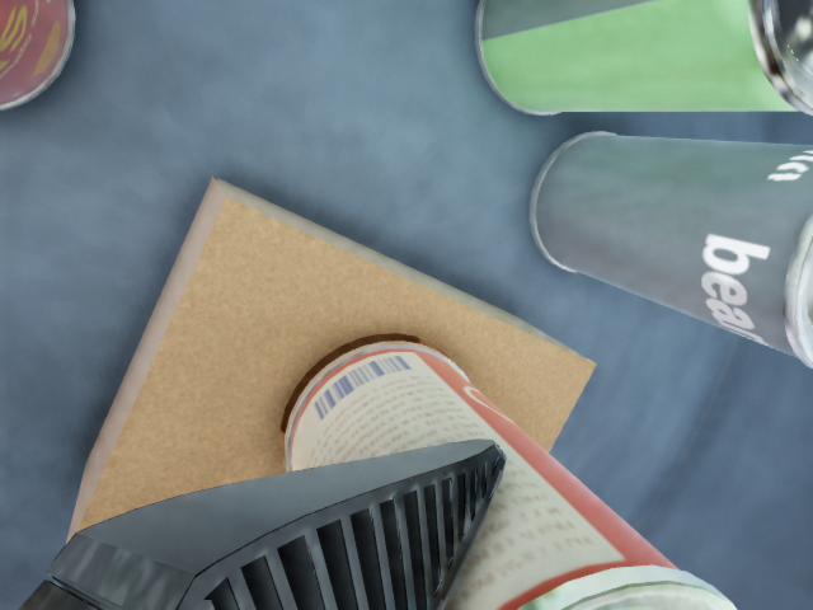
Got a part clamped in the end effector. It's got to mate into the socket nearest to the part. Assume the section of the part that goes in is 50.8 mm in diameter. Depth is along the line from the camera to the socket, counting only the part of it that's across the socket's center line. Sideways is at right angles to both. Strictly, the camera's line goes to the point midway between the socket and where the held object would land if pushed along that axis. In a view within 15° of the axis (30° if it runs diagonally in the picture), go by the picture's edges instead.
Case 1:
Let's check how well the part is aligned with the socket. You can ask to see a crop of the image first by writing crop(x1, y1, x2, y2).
crop(110, 140, 580, 610)
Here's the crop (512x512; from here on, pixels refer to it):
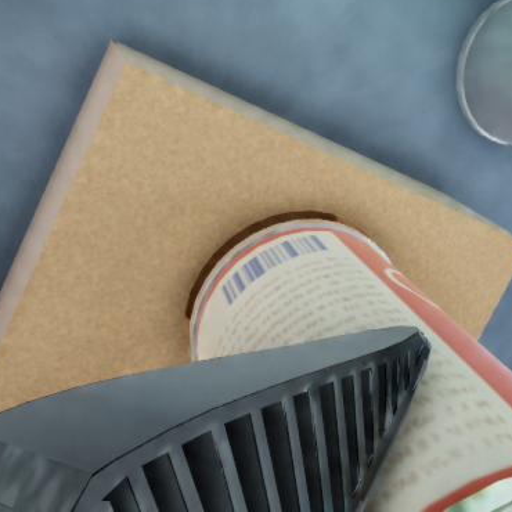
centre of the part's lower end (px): (299, 322)
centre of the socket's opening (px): (293, 312)
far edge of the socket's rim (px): (339, 383)
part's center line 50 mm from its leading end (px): (387, 461)
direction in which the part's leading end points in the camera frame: [-0.32, -0.25, 0.92]
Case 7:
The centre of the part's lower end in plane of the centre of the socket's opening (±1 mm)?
no
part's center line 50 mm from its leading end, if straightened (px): (396, 470)
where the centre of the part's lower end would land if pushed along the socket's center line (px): (291, 310)
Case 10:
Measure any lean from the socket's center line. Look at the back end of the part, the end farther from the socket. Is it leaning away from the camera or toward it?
Toward it
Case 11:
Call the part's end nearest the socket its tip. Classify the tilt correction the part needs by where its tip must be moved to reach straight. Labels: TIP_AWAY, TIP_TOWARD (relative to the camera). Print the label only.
TIP_TOWARD
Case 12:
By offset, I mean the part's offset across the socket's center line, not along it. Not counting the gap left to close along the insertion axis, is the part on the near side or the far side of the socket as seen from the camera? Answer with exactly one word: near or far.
near
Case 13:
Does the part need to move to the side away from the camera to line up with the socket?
Yes
